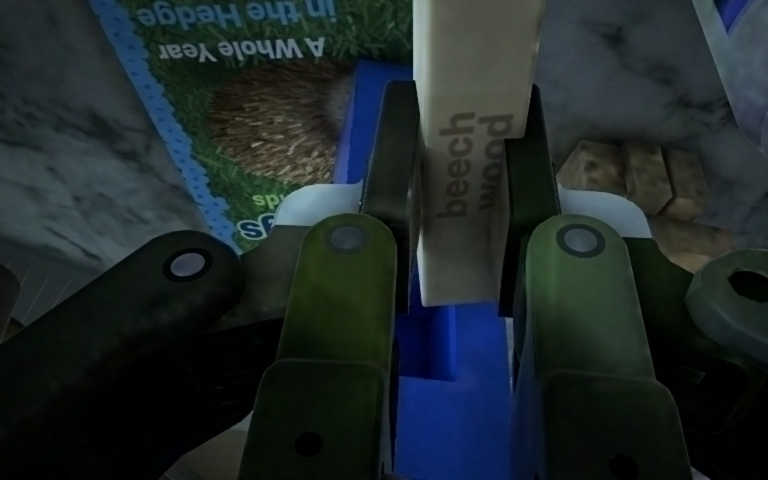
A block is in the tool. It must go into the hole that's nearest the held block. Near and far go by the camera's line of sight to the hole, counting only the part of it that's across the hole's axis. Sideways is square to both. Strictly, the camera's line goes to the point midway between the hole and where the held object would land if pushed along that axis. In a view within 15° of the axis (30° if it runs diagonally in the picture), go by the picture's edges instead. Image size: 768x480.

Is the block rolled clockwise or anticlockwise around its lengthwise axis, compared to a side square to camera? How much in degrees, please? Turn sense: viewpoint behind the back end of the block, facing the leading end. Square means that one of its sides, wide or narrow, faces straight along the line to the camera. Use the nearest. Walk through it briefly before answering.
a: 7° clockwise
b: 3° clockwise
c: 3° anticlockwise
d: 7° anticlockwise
Across its leading end, its midline runs from (417, 260) to (489, 255)
Square to the camera, that would run from (417, 257) to (489, 258)
So it's rolled about 7° anticlockwise
So: d

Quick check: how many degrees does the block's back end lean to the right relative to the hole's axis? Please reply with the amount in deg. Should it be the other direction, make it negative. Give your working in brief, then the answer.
Leading end at (453, 258)
50 mm back along its center line: (457, 49)
If it were straight, that would be at (549, 79)
The difference has a component of 96.1 px to the left
At about 6.53 px/mm, that's 96.1 / 6.53 = 14.7 mm
Its back end leans asin(14.7 / 50) = 17° that way, so its leading end points to the right
So: -17

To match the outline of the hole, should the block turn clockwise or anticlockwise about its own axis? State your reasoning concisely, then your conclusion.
Across its leading end, its midline runs from (417, 260) to (489, 255)
Matched to the hole, that would run from (417, 258) to (489, 257)
So it's rolled about 4° anticlockwise
So: Clockwise

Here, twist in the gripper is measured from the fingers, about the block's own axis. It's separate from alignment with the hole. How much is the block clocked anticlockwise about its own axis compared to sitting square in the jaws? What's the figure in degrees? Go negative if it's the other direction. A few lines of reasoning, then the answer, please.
Across its leading end, its midline runs from (417, 260) to (489, 255)
Square in the fingers, that would run from (417, 257) to (489, 258)
So it's rolled about 7° anticlockwise
So: 7

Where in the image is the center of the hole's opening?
(418, 323)

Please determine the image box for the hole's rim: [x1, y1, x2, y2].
[377, 268, 456, 382]

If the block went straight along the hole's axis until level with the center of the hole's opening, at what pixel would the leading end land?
(418, 322)
